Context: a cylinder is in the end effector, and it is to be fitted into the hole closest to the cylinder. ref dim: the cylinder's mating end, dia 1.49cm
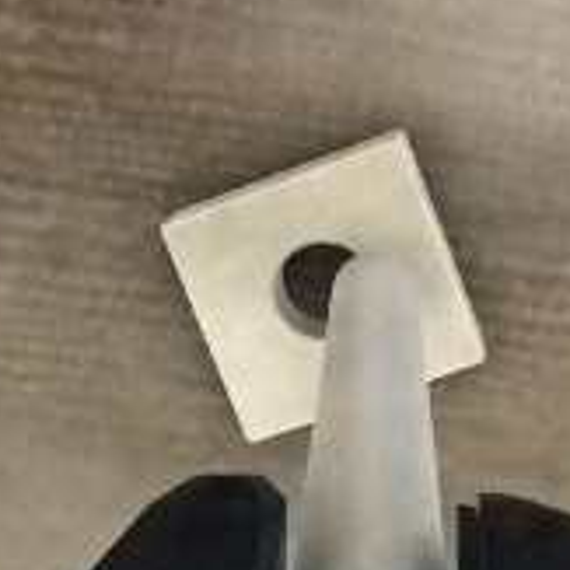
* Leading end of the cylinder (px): [375, 292]
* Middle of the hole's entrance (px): [323, 291]
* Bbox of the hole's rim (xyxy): [274, 243, 371, 338]
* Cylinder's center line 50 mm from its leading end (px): [378, 407]
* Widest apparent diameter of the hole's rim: 98 px
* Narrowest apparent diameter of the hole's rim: 95 px
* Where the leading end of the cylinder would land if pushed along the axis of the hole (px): [376, 288]
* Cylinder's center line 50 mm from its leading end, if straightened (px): [346, 413]
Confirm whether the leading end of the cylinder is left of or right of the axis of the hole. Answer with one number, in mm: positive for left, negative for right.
-8.8
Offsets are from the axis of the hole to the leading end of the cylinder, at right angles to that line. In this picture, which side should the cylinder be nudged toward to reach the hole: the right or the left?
It should be nudged toward the left.
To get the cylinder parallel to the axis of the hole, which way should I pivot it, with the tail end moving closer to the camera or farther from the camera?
Farther
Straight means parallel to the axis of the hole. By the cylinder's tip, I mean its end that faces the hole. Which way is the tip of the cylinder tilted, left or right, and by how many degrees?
Left, 4 degrees
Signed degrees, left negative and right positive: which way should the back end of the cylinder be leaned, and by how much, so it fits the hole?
-4°
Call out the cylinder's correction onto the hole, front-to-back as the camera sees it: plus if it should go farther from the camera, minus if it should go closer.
+3.3 mm
